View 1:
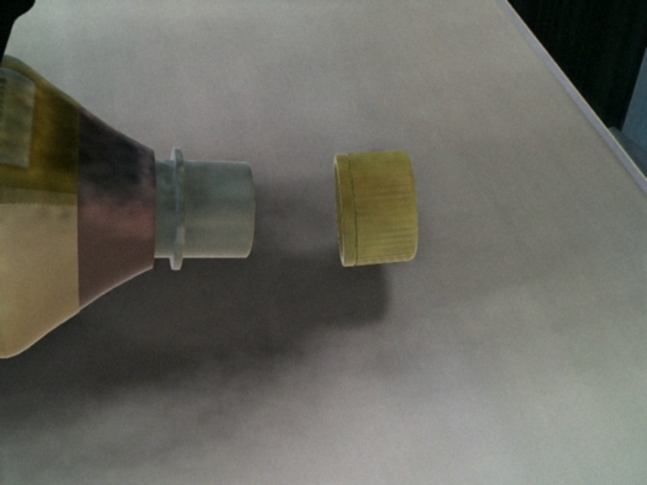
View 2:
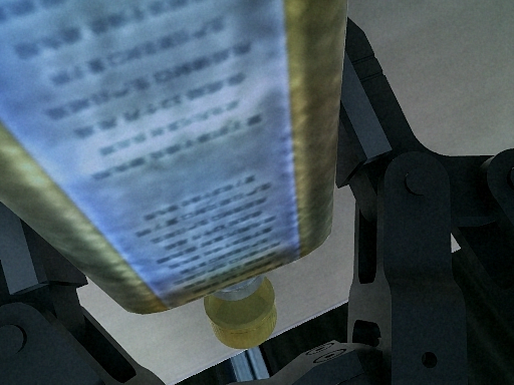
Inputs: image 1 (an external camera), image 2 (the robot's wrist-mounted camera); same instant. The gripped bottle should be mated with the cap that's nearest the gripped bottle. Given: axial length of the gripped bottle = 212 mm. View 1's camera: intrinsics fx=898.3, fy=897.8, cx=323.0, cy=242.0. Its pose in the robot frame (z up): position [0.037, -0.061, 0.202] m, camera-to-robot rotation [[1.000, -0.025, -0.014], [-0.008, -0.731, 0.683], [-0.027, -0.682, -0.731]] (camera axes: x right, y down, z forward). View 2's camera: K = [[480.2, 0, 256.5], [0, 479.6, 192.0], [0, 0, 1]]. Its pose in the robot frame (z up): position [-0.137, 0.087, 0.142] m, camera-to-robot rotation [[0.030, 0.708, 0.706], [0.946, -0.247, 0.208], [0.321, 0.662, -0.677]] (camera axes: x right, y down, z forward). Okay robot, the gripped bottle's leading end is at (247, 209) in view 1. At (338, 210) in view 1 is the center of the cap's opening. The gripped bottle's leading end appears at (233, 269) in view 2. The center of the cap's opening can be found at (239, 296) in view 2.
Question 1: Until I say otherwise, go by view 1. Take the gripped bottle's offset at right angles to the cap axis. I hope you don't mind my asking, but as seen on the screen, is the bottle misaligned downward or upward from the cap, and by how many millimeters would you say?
Upward, 2.0 mm

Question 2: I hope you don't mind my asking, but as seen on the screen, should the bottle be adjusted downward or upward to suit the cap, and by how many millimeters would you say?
Downward, 2.0 mm

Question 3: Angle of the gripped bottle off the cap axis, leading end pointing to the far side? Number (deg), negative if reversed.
12

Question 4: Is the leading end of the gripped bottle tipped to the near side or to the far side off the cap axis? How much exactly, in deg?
12° to the far side

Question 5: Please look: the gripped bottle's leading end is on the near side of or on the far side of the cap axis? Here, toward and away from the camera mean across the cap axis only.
near side

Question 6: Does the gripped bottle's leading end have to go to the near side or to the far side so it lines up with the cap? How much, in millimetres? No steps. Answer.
2.0 mm to the far side

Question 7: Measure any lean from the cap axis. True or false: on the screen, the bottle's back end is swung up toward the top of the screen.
True

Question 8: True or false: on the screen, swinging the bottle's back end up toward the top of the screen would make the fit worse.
True
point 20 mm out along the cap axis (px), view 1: (264, 216)
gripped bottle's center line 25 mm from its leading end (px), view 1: (152, 208)
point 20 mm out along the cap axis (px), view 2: (232, 270)
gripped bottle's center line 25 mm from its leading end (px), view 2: (222, 241)
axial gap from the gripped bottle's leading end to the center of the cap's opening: 24.4 mm
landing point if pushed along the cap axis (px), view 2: (240, 302)
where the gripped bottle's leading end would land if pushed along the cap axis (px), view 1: (338, 203)
